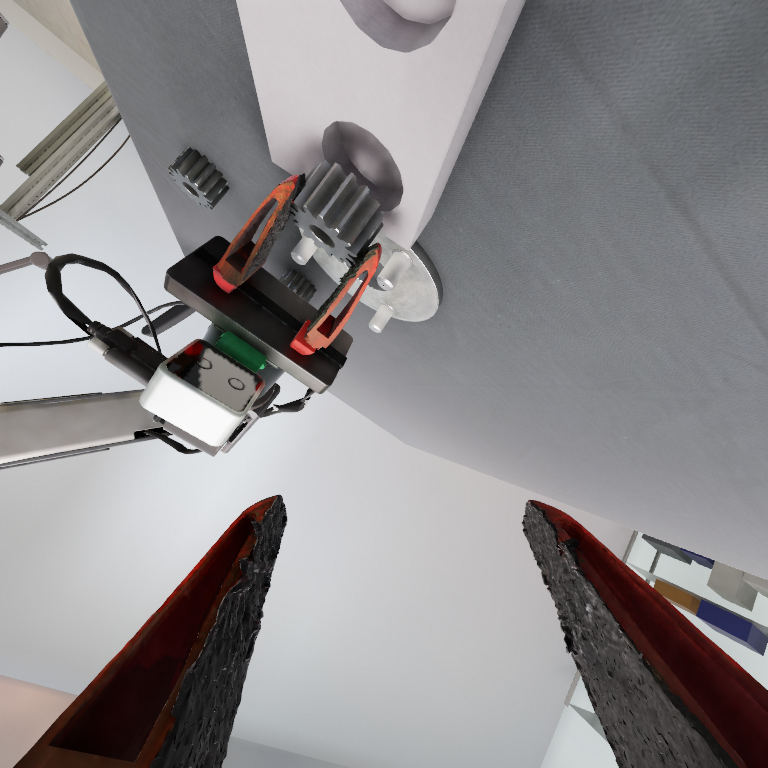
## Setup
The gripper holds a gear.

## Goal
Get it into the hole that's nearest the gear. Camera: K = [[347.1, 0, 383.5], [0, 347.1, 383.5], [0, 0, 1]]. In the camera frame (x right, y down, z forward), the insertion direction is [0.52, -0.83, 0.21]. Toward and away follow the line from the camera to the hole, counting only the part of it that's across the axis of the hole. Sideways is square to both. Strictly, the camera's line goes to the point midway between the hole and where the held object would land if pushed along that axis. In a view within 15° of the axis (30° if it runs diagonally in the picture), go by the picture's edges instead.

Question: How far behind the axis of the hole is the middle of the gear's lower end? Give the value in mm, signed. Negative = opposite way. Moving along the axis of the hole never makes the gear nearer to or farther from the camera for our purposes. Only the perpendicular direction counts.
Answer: +10.0

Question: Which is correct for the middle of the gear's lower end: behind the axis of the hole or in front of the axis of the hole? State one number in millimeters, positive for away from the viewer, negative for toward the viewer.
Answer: +10.0

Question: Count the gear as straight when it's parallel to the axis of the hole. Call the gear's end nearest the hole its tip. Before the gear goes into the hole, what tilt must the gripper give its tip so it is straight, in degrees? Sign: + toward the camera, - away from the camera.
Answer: -8°

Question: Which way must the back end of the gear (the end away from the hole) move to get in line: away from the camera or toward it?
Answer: Toward it

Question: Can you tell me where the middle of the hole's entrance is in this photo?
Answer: (362, 171)

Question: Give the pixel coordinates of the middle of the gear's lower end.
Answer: (350, 197)

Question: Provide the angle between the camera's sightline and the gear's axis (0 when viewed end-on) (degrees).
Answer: 66°

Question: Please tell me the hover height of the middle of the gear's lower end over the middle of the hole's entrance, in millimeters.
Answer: 8.2 mm

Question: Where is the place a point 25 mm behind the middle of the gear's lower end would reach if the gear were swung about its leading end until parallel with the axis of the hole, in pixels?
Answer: (323, 233)

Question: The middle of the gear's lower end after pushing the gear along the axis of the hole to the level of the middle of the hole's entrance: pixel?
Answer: (359, 185)
